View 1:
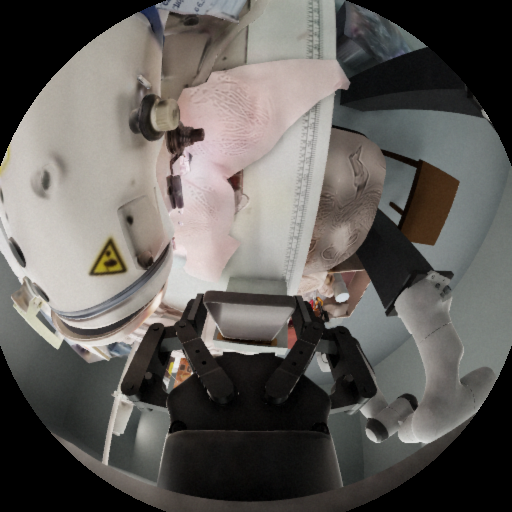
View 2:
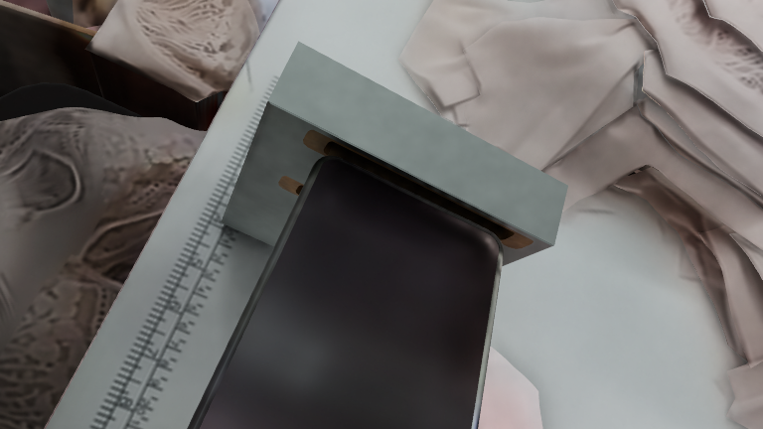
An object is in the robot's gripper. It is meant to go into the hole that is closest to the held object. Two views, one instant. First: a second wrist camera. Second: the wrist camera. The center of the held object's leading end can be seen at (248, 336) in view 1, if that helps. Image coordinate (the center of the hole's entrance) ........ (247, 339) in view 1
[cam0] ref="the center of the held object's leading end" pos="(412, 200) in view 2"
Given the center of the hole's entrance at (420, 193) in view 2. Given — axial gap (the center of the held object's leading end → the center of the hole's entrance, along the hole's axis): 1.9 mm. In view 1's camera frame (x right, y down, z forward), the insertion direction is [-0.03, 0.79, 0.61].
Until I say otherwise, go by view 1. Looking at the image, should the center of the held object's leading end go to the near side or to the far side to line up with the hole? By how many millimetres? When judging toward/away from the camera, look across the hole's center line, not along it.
Near side, 3.9 mm
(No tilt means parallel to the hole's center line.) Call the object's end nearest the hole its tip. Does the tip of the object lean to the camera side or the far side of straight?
It leans to the far side, by 16.6°.
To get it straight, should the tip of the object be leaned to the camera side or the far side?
Lean it 16.6° to the camera side.
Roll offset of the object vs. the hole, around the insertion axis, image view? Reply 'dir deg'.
ccw 3.4
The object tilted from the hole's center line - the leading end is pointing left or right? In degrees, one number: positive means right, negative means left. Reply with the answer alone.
-0.4
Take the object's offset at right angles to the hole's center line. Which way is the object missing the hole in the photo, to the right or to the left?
It's missing it to the right.
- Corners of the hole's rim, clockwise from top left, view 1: (223, 333), (272, 338), (271, 344), (221, 339)
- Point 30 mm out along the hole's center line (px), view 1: (247, 330)
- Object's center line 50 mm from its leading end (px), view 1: (248, 329)
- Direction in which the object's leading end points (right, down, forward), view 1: [-0.05, 0.58, 0.81]
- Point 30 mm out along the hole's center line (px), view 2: (394, 266)
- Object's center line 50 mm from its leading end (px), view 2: (378, 312)
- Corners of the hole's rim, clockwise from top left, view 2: (329, 139), (516, 233), (500, 241), (321, 152)
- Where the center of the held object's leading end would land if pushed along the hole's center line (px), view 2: (413, 196)
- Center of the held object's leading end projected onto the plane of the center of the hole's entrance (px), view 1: (248, 337)
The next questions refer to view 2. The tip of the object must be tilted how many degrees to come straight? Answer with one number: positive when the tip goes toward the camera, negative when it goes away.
+16.4°
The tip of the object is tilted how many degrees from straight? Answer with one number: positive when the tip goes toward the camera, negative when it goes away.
-16.4°
